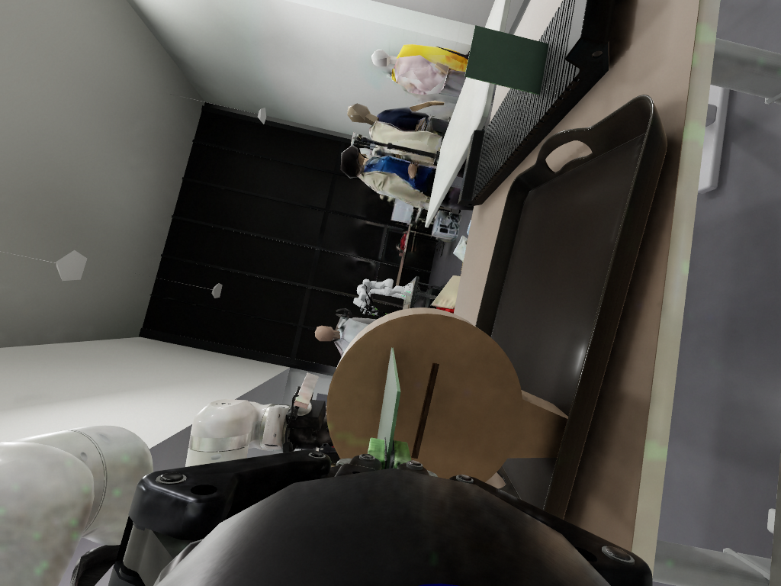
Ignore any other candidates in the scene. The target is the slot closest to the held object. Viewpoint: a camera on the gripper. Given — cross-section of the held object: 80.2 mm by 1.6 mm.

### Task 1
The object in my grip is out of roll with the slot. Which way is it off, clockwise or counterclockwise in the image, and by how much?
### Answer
Counterclockwise, by 3°.
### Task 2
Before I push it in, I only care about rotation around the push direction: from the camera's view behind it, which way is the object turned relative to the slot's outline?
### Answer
Counterclockwise
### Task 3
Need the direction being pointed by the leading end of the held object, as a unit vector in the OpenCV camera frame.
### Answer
[-0.02, 0.01, 1.00]
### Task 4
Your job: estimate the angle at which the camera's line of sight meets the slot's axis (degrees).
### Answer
26
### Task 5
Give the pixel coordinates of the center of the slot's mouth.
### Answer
(425, 411)
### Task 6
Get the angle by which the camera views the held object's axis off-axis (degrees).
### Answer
17
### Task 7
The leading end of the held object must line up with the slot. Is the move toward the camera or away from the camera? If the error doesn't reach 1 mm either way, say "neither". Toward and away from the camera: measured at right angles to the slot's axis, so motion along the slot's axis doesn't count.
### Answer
away
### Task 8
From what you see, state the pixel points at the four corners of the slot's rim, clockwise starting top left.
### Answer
(432, 362), (439, 364), (417, 458), (411, 457)
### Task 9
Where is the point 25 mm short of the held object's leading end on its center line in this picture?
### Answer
(384, 408)
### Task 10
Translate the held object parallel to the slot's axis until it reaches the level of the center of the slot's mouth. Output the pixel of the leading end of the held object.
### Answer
(384, 391)
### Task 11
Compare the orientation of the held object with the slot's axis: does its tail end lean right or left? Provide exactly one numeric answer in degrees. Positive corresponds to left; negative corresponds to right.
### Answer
-1
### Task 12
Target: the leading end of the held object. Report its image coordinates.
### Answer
(384, 397)
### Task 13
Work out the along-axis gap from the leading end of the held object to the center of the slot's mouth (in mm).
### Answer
12
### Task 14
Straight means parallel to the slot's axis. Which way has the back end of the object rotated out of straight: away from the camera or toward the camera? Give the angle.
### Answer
Toward the camera, 6°
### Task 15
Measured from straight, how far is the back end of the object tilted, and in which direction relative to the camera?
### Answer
6°, toward the camera
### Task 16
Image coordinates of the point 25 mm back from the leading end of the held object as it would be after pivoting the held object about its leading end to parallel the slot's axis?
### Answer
(384, 411)
